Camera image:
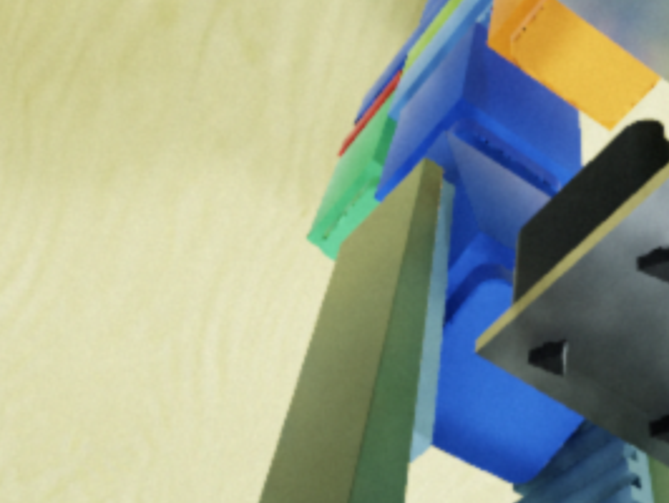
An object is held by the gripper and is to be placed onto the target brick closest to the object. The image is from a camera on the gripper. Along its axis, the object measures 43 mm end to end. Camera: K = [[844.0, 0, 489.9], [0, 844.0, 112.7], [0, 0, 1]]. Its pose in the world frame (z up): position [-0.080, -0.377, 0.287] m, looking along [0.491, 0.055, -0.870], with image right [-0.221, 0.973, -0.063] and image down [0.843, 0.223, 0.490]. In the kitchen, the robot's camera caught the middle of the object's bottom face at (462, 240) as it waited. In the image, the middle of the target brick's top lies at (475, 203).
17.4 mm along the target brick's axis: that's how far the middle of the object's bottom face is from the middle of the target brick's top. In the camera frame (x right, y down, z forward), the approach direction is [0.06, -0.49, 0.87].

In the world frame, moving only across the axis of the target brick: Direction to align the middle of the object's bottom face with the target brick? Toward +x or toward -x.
+x
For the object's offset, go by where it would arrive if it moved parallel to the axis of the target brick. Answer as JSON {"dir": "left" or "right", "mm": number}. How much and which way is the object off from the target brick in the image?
{"dir": "left", "mm": 1}
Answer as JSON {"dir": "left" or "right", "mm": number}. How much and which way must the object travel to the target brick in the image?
{"dir": "right", "mm": 1}
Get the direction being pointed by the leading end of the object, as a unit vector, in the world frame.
[0.21, -0.20, -0.96]
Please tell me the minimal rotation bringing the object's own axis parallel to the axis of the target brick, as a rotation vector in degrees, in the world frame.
[11, 12, 0]
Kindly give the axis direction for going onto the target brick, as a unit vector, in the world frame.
[0.00, 0.00, -1.00]
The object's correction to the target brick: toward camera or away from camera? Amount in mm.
Away from camera, 4 mm.
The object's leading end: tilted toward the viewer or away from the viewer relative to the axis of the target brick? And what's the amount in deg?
Away, 11°
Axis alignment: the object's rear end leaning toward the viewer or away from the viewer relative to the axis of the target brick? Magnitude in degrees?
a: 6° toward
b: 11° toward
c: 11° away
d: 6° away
b
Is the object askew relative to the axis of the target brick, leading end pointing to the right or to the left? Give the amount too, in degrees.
Left, 12°
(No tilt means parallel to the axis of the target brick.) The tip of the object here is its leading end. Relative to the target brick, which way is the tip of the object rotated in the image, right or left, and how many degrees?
Left, 12 degrees
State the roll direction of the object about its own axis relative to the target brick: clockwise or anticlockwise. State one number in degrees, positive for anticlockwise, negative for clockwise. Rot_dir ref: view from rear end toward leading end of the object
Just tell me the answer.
0
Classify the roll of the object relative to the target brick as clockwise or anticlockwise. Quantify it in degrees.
0°
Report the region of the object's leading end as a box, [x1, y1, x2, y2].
[341, 128, 579, 340]
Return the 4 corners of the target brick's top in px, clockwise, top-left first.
(461, 123), (568, 196), (487, 275), (384, 209)
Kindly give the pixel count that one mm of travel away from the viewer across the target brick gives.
4.0
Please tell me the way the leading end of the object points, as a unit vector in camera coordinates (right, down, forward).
[-0.18, -0.34, 0.92]
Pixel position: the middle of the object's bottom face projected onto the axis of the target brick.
(468, 257)
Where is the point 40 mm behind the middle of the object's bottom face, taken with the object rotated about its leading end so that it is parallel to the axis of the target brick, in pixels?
(437, 411)
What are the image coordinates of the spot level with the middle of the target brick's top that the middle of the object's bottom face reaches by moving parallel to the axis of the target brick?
(470, 187)
